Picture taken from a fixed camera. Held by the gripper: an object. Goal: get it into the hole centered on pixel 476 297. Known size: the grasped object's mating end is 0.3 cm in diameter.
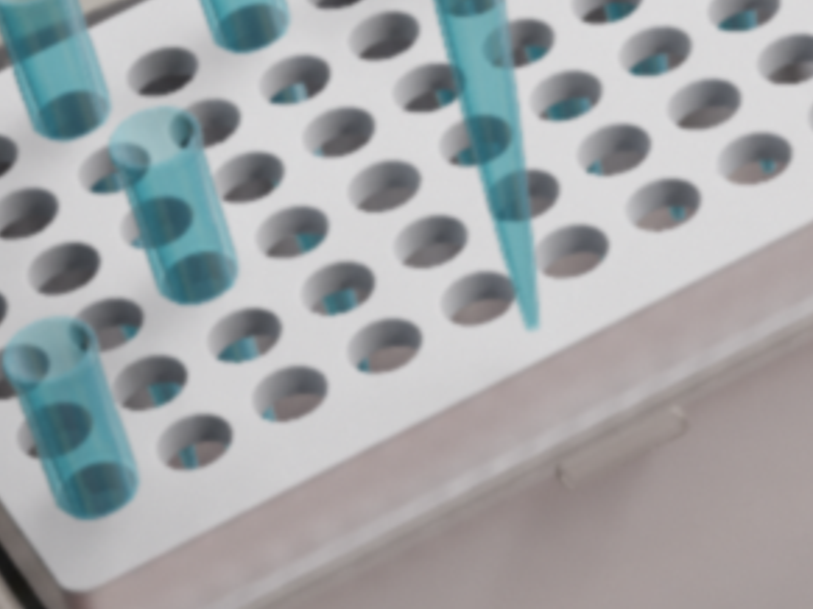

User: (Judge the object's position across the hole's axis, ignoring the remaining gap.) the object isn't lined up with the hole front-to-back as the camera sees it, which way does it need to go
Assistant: back, away from the camera
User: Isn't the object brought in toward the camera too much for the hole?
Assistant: Yes
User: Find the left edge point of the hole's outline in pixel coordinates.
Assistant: (439, 308)
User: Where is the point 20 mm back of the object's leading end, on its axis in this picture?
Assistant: (500, 161)
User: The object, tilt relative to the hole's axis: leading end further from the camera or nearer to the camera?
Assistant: nearer
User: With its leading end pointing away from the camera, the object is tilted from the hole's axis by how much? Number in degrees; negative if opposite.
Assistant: -4.8
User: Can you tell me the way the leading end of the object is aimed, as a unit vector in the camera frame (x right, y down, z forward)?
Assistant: [0.15, 0.83, 0.54]
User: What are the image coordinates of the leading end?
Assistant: (533, 327)
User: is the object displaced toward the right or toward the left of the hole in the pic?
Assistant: toward the right
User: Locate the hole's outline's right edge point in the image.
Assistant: (514, 287)
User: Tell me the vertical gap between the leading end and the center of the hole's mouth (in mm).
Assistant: 3
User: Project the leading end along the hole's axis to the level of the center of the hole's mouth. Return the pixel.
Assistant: (539, 353)
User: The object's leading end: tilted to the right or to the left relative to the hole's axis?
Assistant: left
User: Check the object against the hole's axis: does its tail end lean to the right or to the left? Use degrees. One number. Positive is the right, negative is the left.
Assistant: +3.3
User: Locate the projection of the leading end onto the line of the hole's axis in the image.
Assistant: (469, 272)
